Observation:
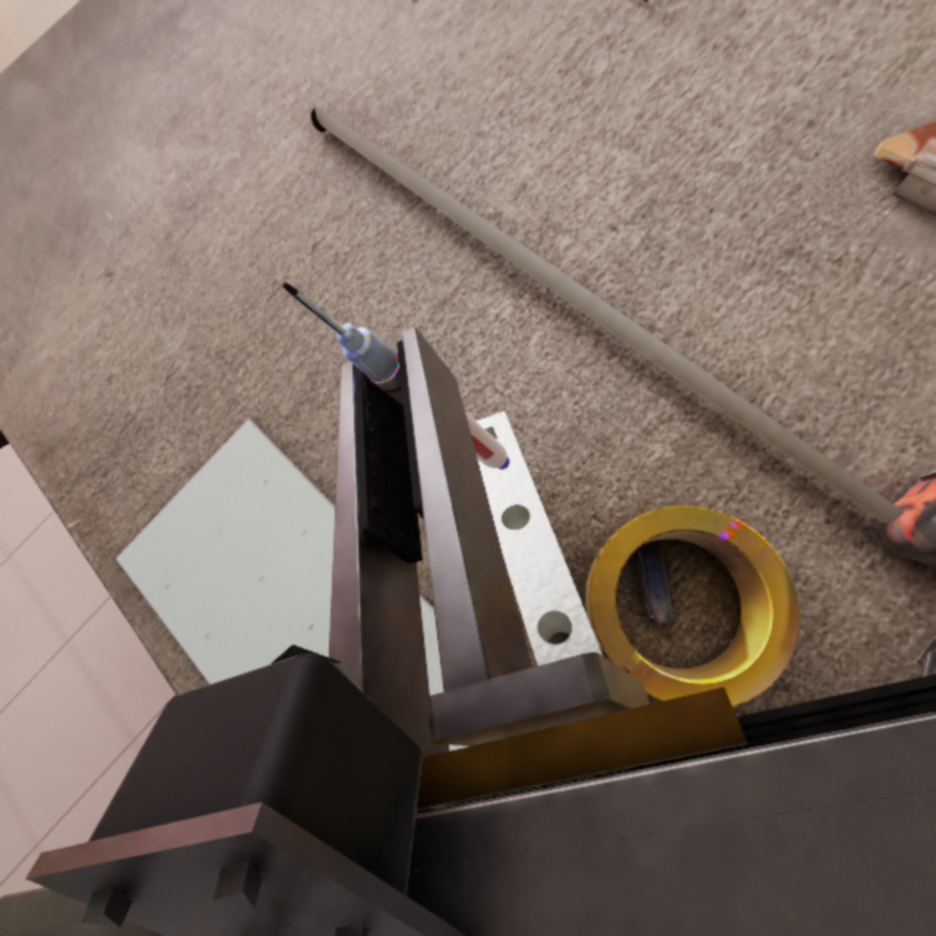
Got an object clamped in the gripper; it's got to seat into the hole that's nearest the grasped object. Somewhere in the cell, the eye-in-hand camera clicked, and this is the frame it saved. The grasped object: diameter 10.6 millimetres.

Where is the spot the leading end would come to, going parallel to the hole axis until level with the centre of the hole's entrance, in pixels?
[519, 512]

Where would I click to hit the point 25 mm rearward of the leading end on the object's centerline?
[480, 444]

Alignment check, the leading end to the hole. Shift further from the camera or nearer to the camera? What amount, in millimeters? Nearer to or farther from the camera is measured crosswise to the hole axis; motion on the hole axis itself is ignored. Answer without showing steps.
1.8 mm nearer

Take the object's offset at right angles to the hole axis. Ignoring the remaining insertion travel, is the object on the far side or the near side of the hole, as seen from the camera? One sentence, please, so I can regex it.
It is on the far side.

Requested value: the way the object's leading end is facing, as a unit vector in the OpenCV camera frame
[0.41, 0.27, 0.87]

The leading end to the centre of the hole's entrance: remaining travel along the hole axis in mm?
40.1 mm

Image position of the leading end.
[503, 462]

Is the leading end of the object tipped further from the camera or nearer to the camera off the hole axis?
Further

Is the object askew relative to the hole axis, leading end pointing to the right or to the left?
Right

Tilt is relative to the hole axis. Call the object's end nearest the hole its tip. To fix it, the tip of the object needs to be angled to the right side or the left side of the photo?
It needs to be angled to the left side.

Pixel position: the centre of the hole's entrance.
[515, 517]

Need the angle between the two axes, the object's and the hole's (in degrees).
21
